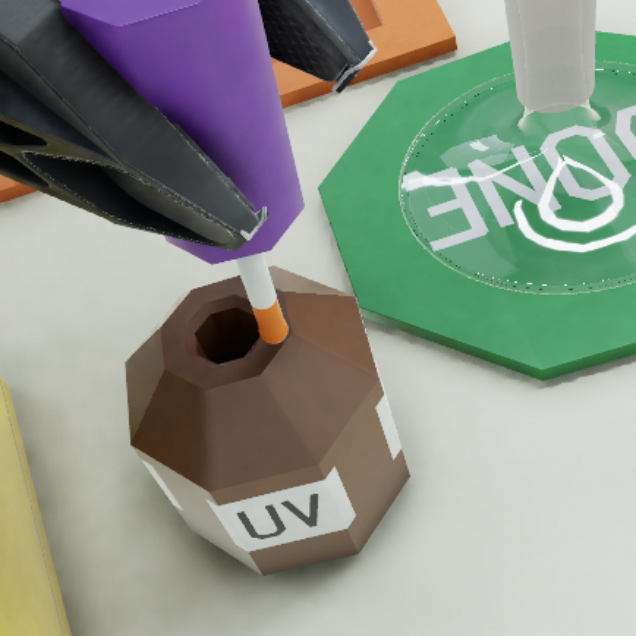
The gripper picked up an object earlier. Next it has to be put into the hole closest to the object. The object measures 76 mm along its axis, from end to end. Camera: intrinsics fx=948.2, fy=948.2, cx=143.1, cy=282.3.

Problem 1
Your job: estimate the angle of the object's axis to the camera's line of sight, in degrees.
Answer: 30
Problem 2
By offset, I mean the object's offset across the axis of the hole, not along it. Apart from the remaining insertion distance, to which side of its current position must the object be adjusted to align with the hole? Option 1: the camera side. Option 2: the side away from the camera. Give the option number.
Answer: 2
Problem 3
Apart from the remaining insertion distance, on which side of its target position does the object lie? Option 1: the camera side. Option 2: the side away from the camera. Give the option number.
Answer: 1
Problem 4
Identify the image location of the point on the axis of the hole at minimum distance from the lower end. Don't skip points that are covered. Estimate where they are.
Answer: (220, 322)
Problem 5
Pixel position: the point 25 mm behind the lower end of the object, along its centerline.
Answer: (246, 249)
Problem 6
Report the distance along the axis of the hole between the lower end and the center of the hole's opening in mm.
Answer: 2.1 mm
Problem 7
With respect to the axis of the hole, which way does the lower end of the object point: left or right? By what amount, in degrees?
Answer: 2° left
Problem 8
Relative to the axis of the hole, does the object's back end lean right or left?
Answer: right
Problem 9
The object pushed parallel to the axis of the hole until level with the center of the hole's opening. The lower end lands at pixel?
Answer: (279, 343)
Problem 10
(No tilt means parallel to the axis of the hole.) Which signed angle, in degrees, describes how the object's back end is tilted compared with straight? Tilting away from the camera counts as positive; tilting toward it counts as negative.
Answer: -9°
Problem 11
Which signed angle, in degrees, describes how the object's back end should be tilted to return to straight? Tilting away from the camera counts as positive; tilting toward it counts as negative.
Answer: +9°
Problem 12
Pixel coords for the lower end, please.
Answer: (275, 336)
